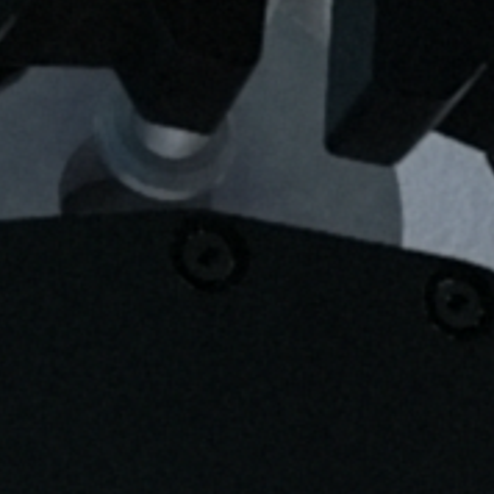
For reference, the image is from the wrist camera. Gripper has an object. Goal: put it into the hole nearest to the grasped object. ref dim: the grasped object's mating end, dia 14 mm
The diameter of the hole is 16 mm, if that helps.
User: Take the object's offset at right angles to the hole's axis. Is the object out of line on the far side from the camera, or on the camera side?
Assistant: On the far side from the camera, 1 mm.
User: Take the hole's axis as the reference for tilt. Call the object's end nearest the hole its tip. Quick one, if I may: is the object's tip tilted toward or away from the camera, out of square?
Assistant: Toward
